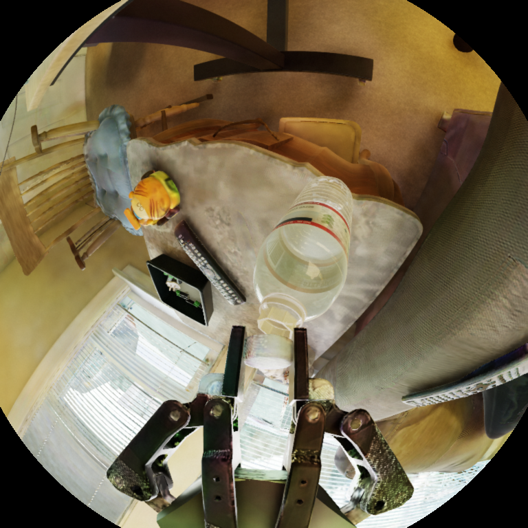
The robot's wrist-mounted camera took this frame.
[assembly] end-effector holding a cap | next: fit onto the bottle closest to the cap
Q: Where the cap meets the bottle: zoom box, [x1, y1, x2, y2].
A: [220, 290, 320, 390]
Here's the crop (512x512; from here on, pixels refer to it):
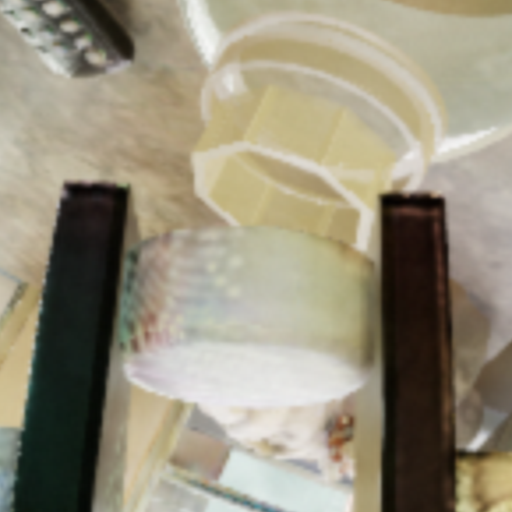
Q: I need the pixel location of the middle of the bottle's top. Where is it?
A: (280, 204)
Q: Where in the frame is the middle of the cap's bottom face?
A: (248, 277)
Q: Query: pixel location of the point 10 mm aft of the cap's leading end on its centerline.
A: (244, 369)
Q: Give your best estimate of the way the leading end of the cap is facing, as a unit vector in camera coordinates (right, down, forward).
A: [0.05, -0.71, 0.70]
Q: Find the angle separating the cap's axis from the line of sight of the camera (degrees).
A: 68°
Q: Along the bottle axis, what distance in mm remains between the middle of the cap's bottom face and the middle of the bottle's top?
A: 9.0 mm
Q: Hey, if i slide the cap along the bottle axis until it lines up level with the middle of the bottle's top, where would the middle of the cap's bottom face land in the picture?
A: (280, 208)
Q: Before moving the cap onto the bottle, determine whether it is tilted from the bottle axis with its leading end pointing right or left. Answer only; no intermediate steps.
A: Left
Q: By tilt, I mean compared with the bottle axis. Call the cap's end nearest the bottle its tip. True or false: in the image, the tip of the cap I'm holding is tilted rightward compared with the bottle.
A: False
